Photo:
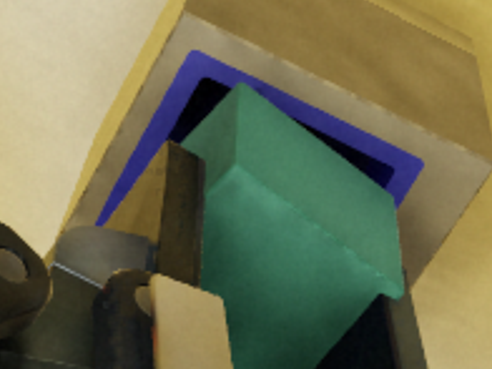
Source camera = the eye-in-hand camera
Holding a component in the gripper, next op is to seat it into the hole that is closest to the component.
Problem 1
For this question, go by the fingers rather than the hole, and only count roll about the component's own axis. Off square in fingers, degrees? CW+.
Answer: +8°
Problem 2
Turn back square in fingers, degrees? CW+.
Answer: -8°
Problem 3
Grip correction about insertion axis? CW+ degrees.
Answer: -8°
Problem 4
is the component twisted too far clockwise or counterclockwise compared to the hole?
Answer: clockwise
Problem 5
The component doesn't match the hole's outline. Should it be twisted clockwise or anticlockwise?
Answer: anticlockwise
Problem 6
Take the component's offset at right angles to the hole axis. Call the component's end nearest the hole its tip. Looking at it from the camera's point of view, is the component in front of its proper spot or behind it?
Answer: front
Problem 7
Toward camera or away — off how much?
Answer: 1.7 mm toward the camera.
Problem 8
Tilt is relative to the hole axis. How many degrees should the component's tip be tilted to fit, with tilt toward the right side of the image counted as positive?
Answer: 4°
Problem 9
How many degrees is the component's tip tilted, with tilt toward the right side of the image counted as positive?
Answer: -4°
